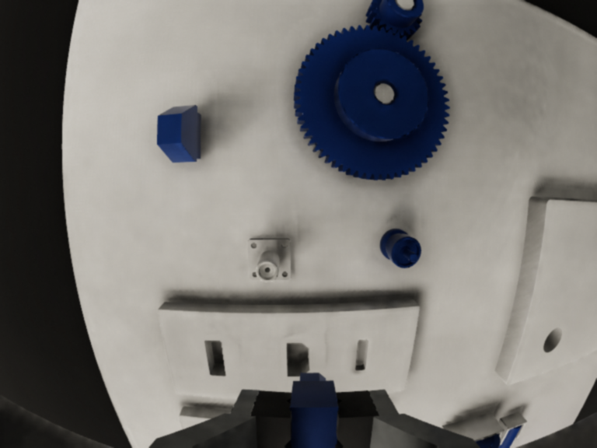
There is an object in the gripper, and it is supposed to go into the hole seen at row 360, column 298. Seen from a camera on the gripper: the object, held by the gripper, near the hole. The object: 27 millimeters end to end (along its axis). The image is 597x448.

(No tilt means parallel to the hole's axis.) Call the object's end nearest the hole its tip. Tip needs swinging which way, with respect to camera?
Toward the camera.
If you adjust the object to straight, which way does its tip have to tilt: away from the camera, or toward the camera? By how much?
Toward the camera, 14 degrees
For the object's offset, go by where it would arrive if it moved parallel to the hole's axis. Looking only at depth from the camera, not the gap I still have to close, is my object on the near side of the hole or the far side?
It's on the near side.
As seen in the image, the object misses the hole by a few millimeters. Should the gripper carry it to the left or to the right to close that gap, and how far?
To the left, 4.3 mm
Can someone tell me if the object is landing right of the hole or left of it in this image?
It's landing right of it.
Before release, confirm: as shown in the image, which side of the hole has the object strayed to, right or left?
Right
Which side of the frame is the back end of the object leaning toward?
Left
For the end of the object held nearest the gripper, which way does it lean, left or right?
left
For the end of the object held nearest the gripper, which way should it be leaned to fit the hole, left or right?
right
